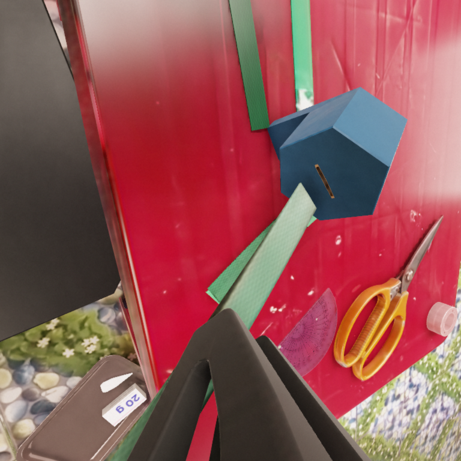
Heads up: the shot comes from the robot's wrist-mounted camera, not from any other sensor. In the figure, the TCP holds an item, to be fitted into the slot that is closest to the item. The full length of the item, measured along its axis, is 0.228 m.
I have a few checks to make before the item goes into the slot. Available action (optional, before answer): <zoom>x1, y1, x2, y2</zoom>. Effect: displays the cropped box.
<zoom>250, 160, 430, 340</zoom>
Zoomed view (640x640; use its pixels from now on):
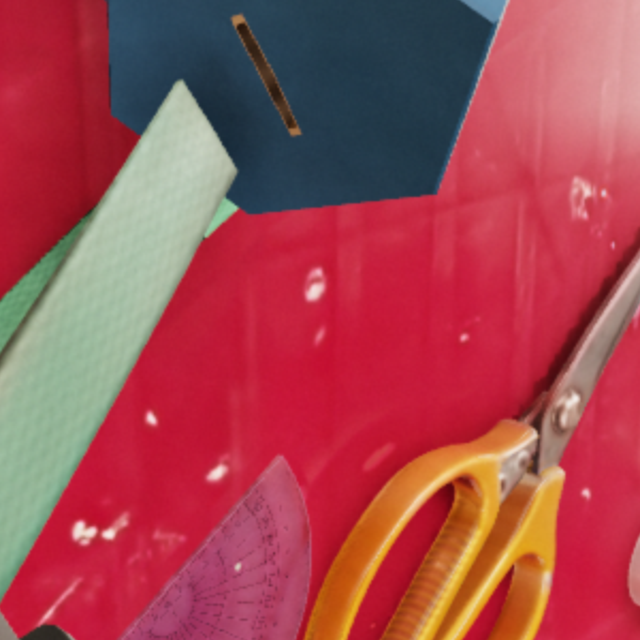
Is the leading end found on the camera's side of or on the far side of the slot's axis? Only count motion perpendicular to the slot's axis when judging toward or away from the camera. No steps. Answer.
Far side
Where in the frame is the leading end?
[210, 125]
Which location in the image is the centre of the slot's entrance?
[268, 77]
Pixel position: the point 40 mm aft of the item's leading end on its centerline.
[67, 350]
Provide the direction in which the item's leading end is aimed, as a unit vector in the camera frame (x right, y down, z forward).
[0.55, -0.68, 0.49]
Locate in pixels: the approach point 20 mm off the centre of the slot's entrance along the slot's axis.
[212, 172]
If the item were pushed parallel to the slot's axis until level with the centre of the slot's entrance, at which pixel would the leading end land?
[239, 77]
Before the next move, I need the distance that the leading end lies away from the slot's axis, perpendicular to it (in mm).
3.9 mm
